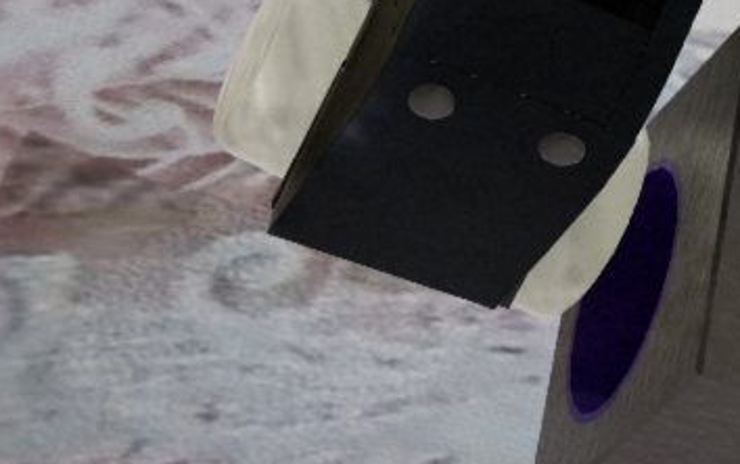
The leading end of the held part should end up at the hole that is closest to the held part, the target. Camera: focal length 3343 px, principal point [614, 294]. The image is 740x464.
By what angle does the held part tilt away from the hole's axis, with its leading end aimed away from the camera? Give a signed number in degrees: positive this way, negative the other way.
2.1
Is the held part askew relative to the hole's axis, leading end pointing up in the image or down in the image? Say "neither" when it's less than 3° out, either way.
Down
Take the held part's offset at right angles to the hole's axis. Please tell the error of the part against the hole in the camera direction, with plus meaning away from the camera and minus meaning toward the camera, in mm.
+6.0 mm
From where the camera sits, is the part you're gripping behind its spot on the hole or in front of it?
Behind
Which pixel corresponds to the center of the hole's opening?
[622, 290]
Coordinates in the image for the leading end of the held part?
[596, 219]
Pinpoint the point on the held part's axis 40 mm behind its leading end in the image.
[284, 68]
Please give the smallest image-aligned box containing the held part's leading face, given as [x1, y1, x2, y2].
[539, 118, 655, 321]
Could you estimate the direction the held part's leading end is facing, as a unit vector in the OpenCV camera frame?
[0.86, 0.41, 0.31]
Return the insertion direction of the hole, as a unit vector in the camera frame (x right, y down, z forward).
[0.91, 0.31, 0.28]
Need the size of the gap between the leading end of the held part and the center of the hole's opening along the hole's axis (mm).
3.9 mm
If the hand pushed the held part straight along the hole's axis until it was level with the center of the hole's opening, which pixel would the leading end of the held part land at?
[627, 229]
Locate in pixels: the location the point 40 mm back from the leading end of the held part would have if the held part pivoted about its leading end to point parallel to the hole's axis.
[266, 106]
